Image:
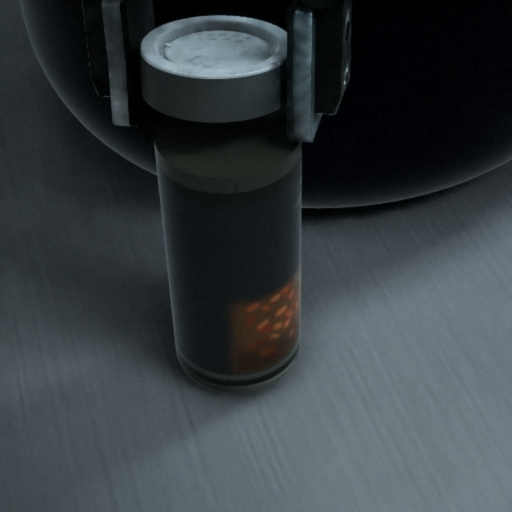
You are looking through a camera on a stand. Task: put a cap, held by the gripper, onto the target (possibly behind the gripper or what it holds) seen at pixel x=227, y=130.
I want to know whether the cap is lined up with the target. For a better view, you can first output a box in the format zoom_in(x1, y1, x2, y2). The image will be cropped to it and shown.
zoom_in(90, 0, 360, 270)
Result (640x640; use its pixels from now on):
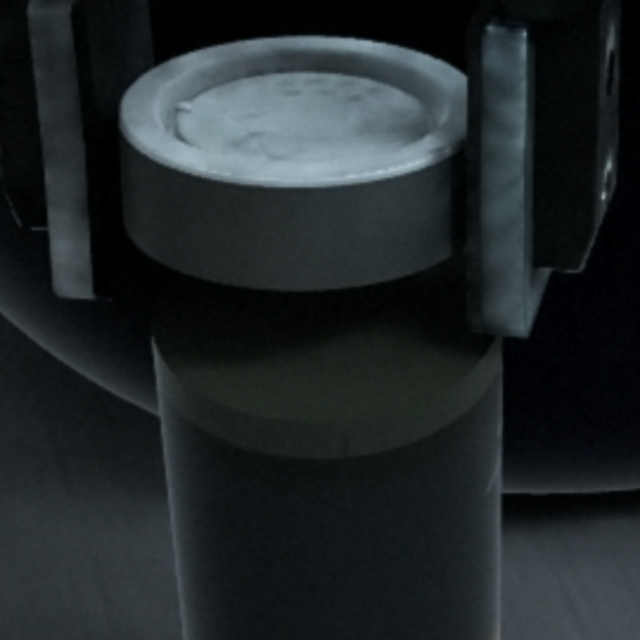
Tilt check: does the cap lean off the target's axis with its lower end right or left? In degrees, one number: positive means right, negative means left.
-3
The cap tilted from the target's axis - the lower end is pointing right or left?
Left
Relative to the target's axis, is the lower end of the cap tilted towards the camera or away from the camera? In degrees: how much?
Towards, 10°
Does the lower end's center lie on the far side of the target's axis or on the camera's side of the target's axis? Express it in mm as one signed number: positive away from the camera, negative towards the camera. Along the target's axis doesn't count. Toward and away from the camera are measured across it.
4
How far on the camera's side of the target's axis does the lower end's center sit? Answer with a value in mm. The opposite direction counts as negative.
-4
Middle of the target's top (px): (326, 309)
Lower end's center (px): (302, 210)
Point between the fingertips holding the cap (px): (312, 297)
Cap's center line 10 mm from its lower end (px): (301, 127)
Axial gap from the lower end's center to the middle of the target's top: 11 mm
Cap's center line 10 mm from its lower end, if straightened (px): (297, 135)
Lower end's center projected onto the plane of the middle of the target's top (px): (308, 290)
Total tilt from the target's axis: 10°
